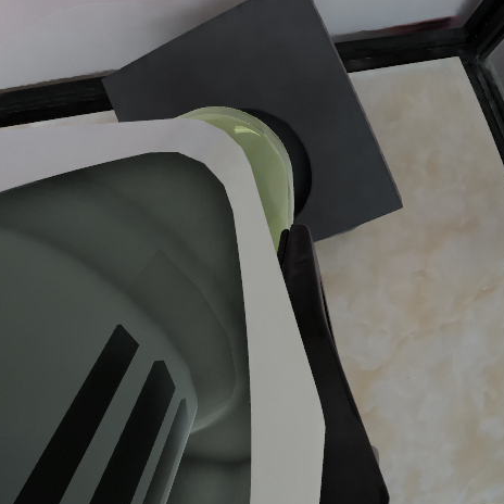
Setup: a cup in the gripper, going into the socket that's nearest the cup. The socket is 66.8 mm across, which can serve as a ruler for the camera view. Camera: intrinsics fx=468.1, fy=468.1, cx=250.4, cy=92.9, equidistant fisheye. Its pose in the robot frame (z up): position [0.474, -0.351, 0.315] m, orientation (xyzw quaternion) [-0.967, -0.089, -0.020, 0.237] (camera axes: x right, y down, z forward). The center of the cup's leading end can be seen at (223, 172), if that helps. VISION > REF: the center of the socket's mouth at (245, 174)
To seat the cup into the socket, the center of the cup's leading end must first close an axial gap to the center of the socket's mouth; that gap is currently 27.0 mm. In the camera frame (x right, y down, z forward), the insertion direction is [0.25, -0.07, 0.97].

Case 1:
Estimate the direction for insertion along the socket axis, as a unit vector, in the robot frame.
[0.23, 0.55, -0.80]

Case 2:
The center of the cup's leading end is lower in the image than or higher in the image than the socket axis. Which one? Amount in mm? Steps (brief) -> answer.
Leading end at (223, 172), socket at (245, 174)
Gap along the axis ≈ 27.0 mm
Pushed straight in, it lands at (240, 159)
Its miss has a component of 14.3 px toward the top of the picture
Scale that way ≈ 1.94 px/mm
Offset = 14.3 / 1.94 = 7.4 mm
Answer: Higher, 7.4 mm

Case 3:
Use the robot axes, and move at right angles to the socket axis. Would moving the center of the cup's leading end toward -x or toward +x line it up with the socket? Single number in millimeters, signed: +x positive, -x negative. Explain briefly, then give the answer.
Move to the right ≈ 2.4 mm, along [0.96, 0.02, 0.29]
Move toward the bottom of the picture ≈ 7.3 mm, along [0.18, -0.84, -0.52]
x: 2.4 × 0.96 + 7.3 × 0.18 = 3.6 mm
Answer: 3.6

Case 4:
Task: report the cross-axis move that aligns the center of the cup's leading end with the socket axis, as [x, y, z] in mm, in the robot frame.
[3.6, -6.1, -3.1]

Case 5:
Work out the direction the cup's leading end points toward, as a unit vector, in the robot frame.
[0.16, 0.71, -0.69]

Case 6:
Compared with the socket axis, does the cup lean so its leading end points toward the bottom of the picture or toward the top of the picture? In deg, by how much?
Up, 12°

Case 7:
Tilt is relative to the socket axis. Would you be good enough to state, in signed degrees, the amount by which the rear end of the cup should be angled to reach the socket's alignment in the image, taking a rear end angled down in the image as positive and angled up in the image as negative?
-12°

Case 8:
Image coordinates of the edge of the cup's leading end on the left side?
(160, 168)

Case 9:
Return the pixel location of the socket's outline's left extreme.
(183, 169)

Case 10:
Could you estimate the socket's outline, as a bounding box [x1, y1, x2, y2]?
[183, 108, 311, 236]

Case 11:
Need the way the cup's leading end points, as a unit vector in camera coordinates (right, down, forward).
[0.22, -0.27, 0.94]
